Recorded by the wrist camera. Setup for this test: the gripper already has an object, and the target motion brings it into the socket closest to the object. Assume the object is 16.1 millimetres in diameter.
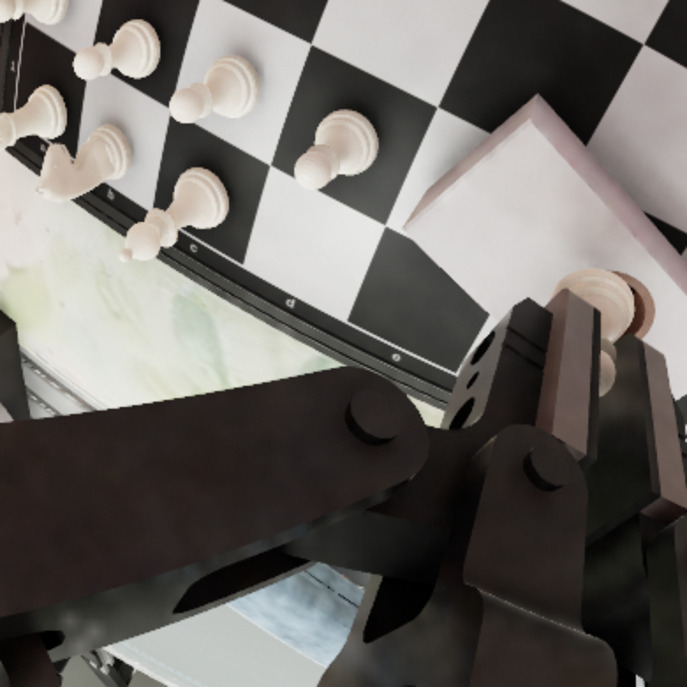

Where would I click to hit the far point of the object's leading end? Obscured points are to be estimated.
[593, 336]
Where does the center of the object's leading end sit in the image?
[591, 302]
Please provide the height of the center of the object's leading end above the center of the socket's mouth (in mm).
13.6
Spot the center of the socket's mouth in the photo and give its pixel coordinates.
[604, 314]
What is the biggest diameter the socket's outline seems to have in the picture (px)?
81
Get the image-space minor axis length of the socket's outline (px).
67
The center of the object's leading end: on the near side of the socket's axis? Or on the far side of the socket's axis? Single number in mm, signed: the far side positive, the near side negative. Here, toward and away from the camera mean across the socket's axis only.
-11.9
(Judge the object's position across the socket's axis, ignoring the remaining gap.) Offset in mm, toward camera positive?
11.9 mm
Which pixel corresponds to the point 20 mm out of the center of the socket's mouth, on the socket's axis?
[607, 370]
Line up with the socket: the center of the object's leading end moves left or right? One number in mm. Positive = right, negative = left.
+2.6
